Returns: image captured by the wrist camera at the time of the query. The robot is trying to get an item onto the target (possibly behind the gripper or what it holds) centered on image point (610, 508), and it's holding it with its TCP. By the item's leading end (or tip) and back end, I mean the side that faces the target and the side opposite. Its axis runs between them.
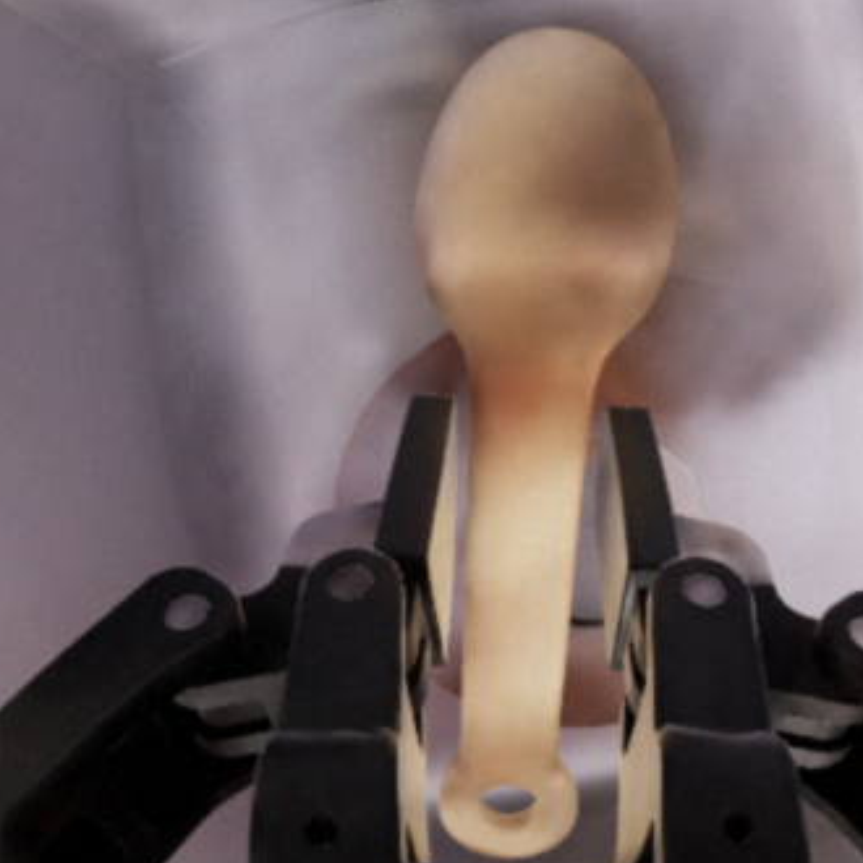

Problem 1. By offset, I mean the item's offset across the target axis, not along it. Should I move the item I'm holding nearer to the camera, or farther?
I should move it farther.
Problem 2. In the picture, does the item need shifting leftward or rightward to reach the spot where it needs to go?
It needs shifting rightward.
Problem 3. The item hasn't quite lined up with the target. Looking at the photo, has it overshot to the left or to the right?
It has overshot to the left.
